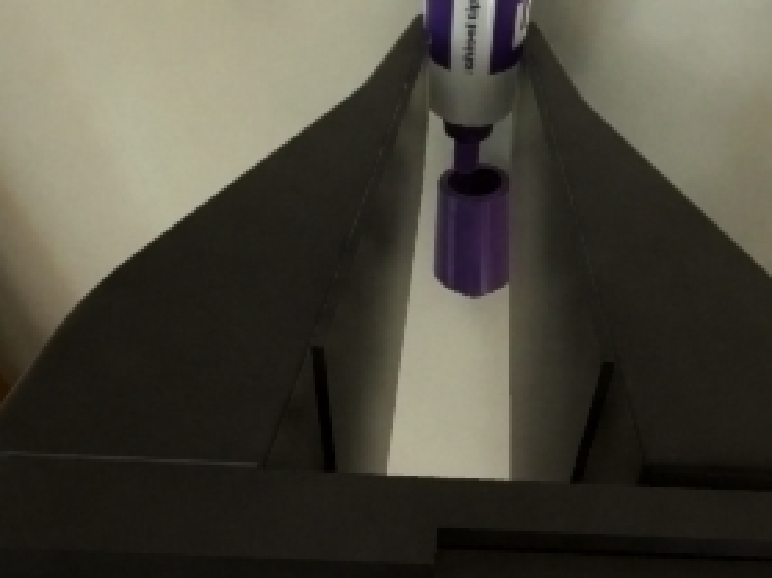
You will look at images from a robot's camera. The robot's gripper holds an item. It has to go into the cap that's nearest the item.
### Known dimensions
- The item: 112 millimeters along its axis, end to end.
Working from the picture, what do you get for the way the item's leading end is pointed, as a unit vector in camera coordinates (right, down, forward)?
[-0.07, 0.72, 0.69]
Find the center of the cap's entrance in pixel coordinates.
x=474, y=180
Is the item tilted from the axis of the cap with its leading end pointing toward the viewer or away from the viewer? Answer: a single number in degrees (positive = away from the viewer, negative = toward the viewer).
14.2
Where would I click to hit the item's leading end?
x=464, y=172
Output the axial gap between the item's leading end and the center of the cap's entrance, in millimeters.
3.4 mm
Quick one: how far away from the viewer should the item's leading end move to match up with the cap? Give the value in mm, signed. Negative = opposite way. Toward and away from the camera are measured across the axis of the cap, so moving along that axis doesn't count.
2.1
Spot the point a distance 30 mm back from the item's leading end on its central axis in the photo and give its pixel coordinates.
x=474, y=46
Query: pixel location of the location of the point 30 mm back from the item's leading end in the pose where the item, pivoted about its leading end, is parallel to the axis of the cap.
x=463, y=27
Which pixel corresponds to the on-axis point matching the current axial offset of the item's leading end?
x=474, y=166
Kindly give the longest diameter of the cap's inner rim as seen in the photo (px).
54 px
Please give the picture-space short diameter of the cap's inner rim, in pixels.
29 px
